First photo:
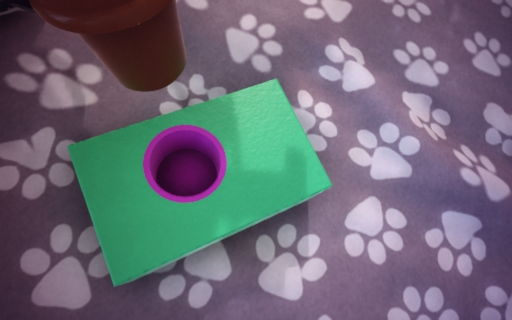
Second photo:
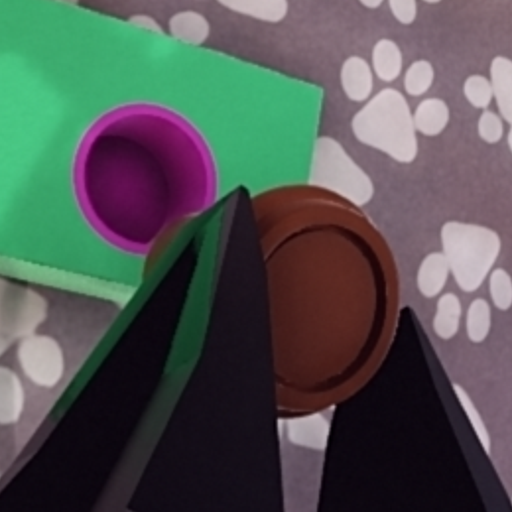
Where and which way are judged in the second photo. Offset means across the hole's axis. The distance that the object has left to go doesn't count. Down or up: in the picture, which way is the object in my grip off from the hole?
down

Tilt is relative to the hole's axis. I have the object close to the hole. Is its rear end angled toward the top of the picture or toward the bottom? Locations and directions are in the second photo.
Bottom

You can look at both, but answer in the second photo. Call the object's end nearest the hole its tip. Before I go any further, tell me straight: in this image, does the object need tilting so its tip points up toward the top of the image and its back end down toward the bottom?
No

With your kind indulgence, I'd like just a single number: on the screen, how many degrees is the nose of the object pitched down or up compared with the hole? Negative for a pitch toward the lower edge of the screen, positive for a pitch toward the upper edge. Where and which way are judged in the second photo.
+12.6°

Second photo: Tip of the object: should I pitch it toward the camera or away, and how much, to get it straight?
Away, 1.9°

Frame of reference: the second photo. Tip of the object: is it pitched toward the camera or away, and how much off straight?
Toward, 1.9°

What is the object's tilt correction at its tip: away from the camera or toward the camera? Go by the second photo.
The tip needs 1.9° away from the camera.

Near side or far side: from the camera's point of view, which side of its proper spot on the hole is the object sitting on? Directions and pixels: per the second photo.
Near side

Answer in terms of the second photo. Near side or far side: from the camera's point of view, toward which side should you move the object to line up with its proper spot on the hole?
Far side

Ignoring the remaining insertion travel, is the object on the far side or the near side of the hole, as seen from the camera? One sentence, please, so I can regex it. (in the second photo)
It is on the near side.
